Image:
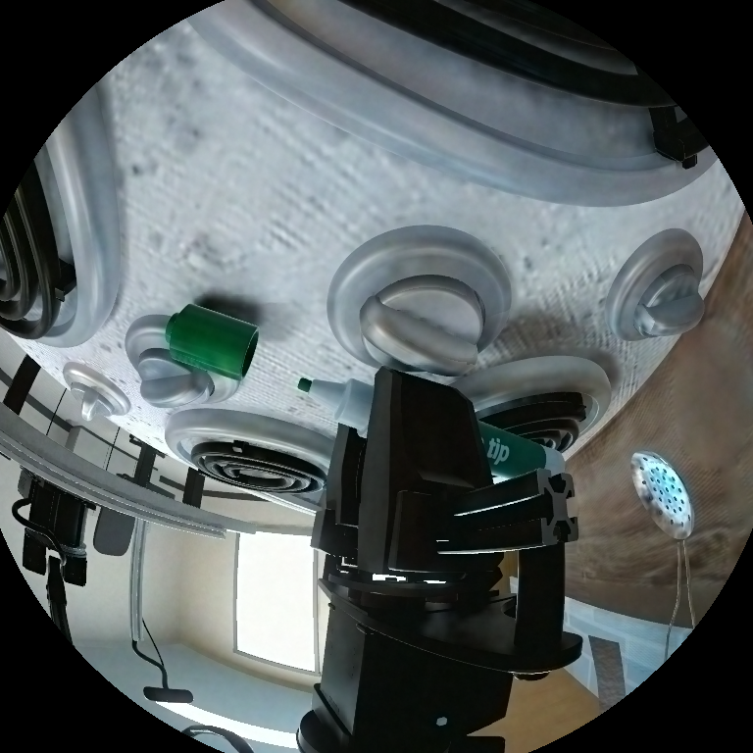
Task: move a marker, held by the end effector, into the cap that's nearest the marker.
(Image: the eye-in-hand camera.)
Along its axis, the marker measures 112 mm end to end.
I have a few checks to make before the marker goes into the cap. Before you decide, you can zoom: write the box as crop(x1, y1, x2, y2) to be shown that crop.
crop(220, 270, 430, 480)
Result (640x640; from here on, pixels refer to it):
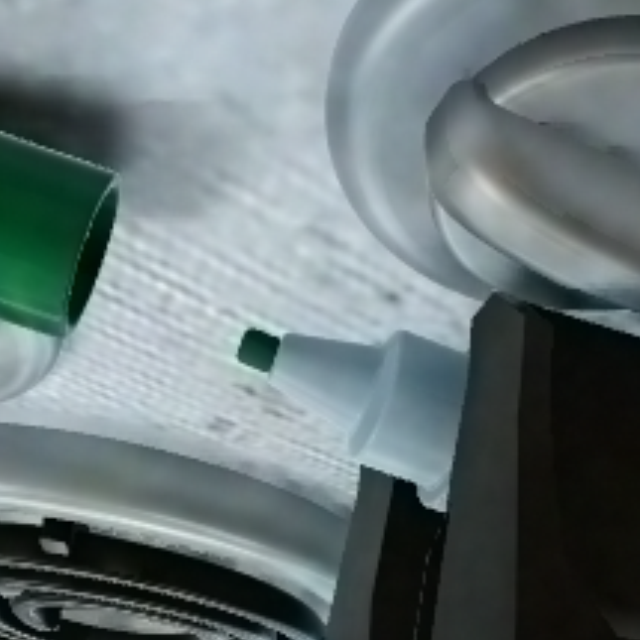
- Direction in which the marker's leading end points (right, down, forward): [-0.90, -0.36, -0.25]
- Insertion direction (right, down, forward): [-0.91, -0.30, -0.29]
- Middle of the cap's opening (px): [93, 256]
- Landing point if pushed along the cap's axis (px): [76, 289]
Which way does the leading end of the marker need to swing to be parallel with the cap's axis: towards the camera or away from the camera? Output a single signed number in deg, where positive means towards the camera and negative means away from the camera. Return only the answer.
2
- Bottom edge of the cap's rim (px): [71, 326]
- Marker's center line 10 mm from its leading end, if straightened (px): [340, 374]
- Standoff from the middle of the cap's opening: 16 mm
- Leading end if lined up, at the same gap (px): [249, 308]
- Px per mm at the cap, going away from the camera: 1.6
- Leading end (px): [240, 343]
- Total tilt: 4°
